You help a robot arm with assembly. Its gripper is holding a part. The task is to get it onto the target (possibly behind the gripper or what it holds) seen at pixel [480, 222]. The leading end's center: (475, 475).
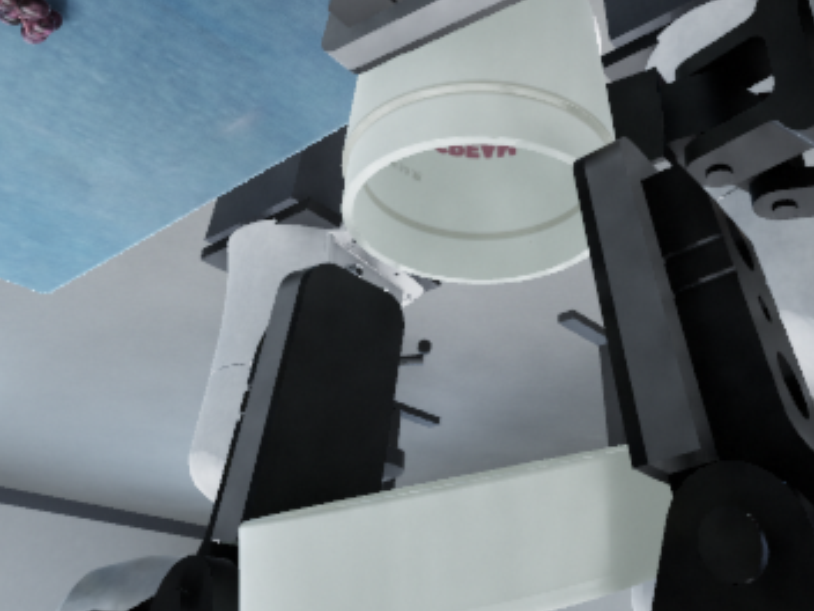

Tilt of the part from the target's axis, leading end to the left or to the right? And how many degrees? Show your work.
Leading end at (475, 475)
10 mm back along its center line: (489, 574)
If it were straight, that would be at (473, 575)
The difference has a component of 16.2 px to the right
At about 8.96 px/mm, that's 16.2 / 8.96 = 1.8 mm
Its rear end leans asin(1.8 / 10) = 10° that way, so its leading end points to the left
Final answer: 10° left

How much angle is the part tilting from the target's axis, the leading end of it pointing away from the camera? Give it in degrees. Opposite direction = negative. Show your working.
If it were straight, the part would be seen about 77° from end-on
It's seen about 91° from end-on
Its rear end leans 91 - 77 = 14° further from the camera, so its leading end points nearer to the camera
Final answer: -14

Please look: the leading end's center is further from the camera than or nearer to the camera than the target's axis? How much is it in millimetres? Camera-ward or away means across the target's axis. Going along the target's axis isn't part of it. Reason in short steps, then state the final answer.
Leading end at (475, 475), target at (480, 222)
Gap along the axis ≈ 39.8 mm
Pushed straight on, it lands at (480, 195)
Its miss has a component of 27.3 px nearer to the camera
Scale that way ≈ 3.39 px/mm
Offset = 27.3 / 3.39 = 8.1 mm
Final answer: 8.1 mm nearer
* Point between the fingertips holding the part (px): (475, 255)
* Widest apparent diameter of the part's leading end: 466 px
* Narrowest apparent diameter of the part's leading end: 7 px
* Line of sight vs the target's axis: 59°
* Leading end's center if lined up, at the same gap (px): (475, 492)
